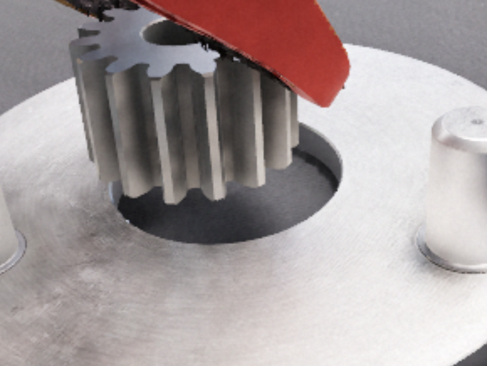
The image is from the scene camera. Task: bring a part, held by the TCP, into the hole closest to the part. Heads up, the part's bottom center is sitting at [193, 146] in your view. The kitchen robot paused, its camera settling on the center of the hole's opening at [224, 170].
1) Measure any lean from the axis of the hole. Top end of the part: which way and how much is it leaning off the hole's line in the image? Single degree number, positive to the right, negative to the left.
2°
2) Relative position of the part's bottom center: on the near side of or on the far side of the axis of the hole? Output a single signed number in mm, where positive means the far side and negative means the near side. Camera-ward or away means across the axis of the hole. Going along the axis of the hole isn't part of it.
-7
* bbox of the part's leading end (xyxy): [89, 99, 298, 204]
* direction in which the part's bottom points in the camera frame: [0.08, 0.85, 0.52]
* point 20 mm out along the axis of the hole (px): [215, 89]
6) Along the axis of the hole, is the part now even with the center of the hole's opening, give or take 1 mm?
no
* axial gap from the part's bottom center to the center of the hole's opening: 11 mm
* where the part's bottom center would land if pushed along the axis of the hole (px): [200, 191]
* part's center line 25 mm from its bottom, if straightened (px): [178, 32]
